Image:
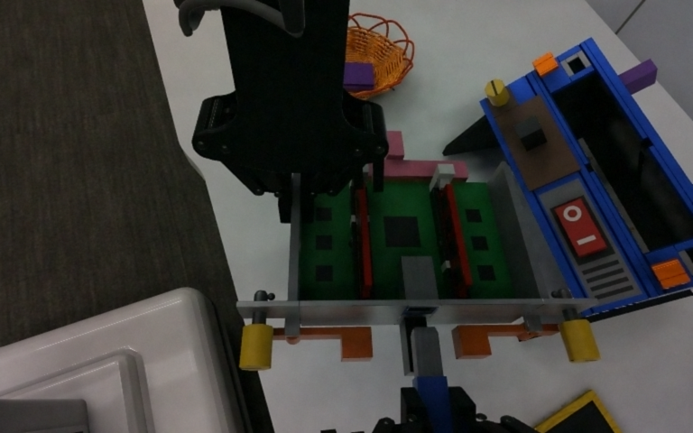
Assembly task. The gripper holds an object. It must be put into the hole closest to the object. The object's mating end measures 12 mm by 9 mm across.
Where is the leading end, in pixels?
(423, 328)
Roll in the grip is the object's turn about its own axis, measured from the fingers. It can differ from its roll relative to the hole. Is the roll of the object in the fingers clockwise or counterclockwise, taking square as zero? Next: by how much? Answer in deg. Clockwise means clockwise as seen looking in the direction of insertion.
clockwise, 1 deg
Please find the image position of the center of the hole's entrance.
(420, 310)
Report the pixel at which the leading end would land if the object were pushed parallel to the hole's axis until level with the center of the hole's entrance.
(421, 309)
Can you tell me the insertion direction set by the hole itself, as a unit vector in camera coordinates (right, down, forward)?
[-0.03, -0.87, 0.50]
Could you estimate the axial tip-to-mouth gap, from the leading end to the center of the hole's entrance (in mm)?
9.4 mm
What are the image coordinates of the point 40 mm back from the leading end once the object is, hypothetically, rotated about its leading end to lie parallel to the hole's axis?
(434, 418)
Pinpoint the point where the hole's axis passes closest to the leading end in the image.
(422, 329)
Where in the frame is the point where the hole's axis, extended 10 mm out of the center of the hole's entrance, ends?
(422, 330)
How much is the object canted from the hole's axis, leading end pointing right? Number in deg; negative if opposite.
1
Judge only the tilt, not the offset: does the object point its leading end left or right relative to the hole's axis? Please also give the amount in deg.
right, 1 deg
